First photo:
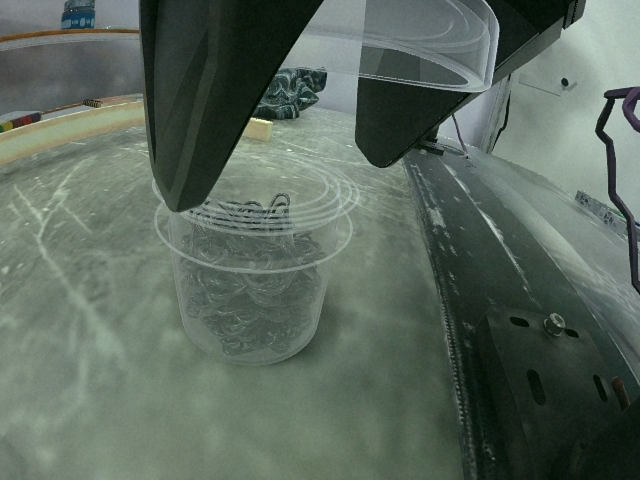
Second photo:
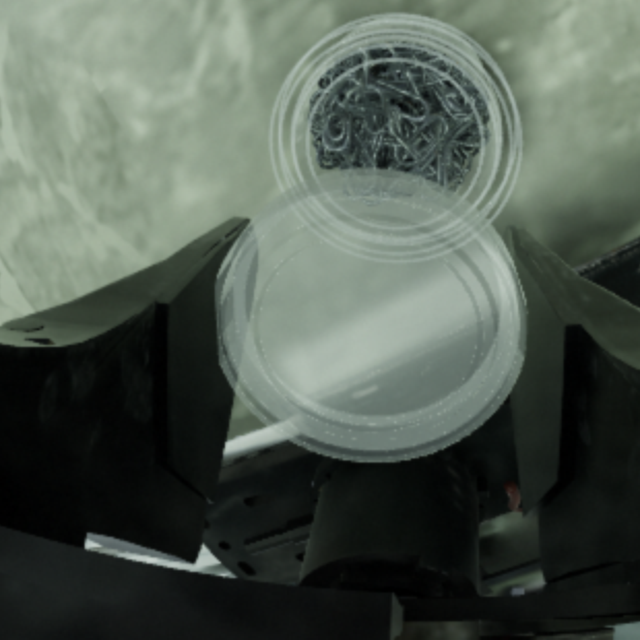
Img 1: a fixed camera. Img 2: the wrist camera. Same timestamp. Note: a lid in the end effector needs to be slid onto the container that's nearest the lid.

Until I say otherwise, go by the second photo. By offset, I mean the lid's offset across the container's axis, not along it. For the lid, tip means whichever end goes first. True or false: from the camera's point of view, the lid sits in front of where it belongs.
False

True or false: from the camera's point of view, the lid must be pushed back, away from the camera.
False

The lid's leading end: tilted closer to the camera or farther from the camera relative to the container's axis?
farther

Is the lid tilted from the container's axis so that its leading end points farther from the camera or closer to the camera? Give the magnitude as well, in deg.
farther, 4 deg

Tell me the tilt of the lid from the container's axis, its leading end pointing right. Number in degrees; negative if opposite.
0
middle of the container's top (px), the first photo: x=257, y=174
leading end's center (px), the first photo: x=338, y=62
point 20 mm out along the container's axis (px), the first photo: x=264, y=104
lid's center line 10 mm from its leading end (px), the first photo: x=345, y=17
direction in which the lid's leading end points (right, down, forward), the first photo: [-0.13, 0.88, 0.46]
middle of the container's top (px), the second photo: x=394, y=148
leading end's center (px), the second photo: x=371, y=311
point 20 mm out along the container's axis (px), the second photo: x=389, y=176
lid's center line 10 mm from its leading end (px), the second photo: x=367, y=335
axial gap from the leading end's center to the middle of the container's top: 32.9 mm
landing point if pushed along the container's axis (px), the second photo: x=382, y=242
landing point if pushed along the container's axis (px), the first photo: x=312, y=208

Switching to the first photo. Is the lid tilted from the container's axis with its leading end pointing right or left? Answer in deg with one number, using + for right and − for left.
2
